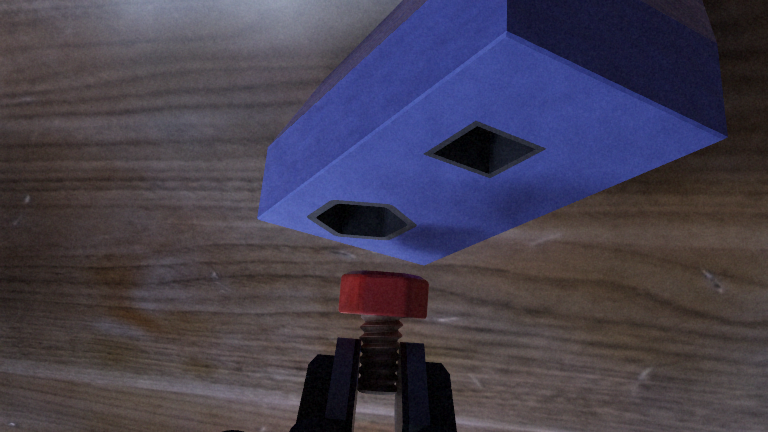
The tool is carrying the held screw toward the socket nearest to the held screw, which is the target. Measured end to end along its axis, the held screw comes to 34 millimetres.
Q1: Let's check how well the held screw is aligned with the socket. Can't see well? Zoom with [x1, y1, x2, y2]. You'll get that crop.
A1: [230, 102, 560, 432]
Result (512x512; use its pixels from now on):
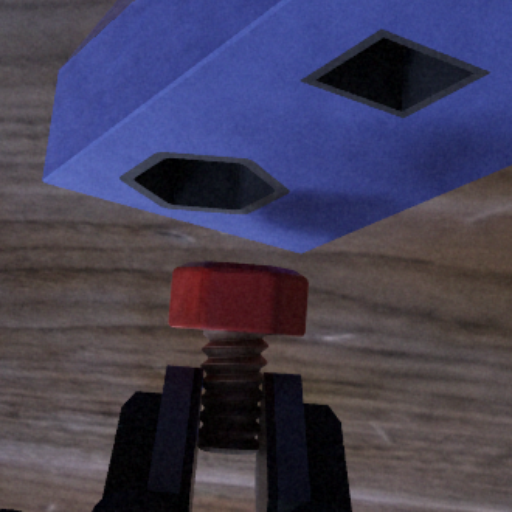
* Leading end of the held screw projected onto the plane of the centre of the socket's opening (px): (246, 195)
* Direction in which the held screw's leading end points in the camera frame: [0.08, -0.99, 0.14]
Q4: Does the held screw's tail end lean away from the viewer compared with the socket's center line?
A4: Yes
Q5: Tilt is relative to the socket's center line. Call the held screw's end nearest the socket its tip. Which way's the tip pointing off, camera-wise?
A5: Toward the camera.
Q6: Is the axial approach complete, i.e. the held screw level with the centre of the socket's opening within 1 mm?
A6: No
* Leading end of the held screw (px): (241, 266)
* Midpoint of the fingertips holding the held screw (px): (229, 435)
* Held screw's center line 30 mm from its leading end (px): (228, 431)
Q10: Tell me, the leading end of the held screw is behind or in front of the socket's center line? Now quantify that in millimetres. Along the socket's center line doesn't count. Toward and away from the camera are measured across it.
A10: Behind, 3.3 mm
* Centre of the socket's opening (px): (204, 185)
